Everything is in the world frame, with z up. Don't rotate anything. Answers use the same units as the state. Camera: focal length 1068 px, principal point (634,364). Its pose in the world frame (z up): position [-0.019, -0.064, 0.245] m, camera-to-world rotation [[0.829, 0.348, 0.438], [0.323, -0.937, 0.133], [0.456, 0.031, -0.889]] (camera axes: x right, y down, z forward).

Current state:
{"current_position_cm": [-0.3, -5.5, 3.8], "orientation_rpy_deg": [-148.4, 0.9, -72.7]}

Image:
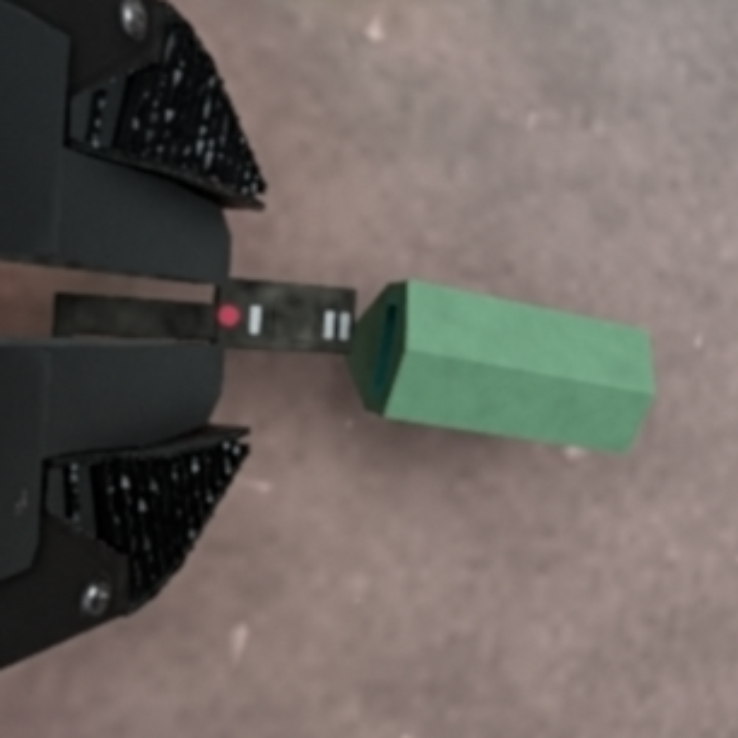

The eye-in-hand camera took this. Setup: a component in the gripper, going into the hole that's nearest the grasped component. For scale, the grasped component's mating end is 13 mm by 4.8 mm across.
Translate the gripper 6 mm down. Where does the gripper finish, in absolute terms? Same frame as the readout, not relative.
[-0.3, -5.5, 3.2]
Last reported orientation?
[-148.4, 0.9, -72.7]
